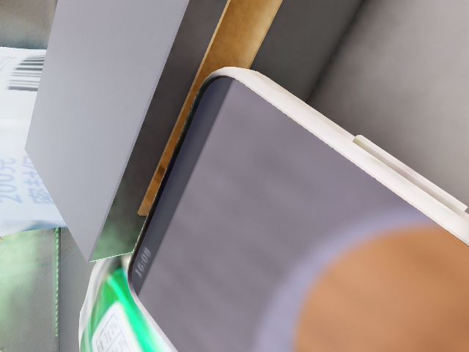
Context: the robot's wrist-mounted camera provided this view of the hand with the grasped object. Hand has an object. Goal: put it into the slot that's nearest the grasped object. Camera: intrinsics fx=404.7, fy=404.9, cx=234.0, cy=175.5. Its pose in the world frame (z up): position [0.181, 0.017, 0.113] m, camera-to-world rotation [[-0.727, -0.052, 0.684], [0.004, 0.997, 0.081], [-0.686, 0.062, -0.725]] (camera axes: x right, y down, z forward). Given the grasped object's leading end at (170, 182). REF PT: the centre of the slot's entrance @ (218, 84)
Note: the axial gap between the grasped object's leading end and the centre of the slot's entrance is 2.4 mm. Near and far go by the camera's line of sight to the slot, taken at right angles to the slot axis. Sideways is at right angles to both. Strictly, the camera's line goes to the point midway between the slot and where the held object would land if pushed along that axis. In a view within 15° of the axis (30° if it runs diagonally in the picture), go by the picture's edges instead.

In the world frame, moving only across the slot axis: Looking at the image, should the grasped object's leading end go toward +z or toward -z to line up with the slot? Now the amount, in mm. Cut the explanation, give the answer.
-z, 3.4 mm
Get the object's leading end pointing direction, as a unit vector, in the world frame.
[0.83, -0.55, 0.09]
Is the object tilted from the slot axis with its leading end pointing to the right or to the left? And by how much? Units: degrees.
Left, 5°
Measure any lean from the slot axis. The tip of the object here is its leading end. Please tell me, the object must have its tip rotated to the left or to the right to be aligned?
To the right.
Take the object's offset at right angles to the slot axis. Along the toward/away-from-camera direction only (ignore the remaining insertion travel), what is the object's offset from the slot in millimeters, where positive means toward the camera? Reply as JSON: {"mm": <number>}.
{"mm": -13.3}
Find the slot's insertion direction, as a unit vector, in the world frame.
[0.81, -0.59, 0.00]
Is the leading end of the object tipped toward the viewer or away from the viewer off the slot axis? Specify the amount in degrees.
Toward, 3°
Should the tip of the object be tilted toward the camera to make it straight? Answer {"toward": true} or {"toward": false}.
{"toward": false}
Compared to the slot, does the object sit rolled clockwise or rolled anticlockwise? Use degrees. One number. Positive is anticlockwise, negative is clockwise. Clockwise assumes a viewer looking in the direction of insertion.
0
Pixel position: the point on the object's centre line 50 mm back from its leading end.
(305, 318)
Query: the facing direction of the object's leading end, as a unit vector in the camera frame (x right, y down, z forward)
[-0.66, -0.59, 0.46]
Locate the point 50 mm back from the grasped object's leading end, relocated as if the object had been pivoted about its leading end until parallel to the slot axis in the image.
(290, 331)
